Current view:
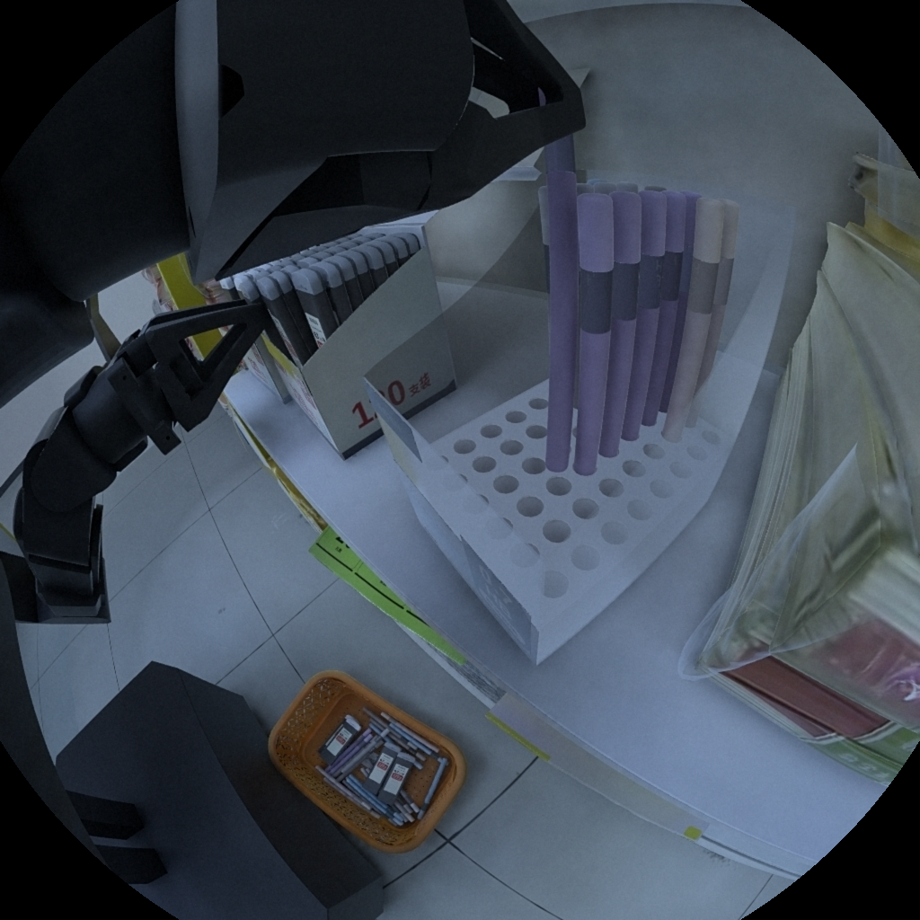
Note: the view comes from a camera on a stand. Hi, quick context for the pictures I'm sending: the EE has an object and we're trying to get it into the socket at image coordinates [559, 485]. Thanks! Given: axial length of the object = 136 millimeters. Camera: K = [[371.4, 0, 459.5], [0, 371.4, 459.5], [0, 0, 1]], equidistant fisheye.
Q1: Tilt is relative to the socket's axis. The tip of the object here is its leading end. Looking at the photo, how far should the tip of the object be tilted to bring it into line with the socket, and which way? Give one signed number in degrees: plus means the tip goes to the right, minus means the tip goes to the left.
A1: 2°
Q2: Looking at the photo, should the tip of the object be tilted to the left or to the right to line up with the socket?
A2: To the right.
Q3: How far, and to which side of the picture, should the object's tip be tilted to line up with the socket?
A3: 2° to the right
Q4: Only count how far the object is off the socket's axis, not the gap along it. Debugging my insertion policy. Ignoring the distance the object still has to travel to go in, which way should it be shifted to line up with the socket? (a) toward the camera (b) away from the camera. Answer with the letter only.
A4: a
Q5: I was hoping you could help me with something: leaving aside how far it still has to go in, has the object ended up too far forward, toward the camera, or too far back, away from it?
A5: back
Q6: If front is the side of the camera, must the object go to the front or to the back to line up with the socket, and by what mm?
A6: To the front, 6 mm.
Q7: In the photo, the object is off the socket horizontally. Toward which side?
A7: The left side
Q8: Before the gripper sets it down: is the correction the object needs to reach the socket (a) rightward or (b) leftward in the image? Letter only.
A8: a
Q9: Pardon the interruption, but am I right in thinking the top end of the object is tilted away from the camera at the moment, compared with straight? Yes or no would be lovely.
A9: Yes
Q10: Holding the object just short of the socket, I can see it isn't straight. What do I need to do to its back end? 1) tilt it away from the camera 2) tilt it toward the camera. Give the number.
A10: 2
